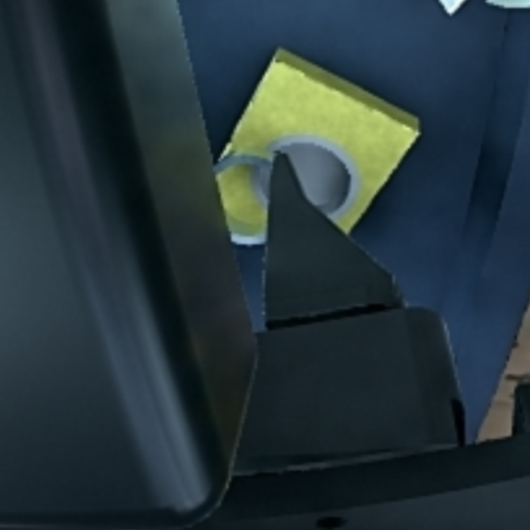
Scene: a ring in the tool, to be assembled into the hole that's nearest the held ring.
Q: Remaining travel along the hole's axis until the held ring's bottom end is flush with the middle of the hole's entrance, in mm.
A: 8.5 mm
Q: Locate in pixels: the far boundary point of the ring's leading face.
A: [242, 229]
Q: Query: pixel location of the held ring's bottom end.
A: [253, 189]
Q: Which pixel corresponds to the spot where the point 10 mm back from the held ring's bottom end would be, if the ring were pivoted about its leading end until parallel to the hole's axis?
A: [246, 211]
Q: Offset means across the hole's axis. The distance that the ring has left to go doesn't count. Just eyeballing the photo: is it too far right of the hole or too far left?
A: It's too far left.
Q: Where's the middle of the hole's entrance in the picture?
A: [304, 182]
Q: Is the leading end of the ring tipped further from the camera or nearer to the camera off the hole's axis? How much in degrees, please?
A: 20 degrees further
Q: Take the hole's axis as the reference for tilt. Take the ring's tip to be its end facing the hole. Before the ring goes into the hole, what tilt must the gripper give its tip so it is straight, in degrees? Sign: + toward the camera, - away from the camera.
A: +20°
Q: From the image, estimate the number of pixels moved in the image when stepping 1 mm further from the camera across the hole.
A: 3.0
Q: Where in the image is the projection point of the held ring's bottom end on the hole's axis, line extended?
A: [301, 199]
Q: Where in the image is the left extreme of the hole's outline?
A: [260, 170]
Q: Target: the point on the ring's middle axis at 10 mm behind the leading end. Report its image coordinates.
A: [247, 199]
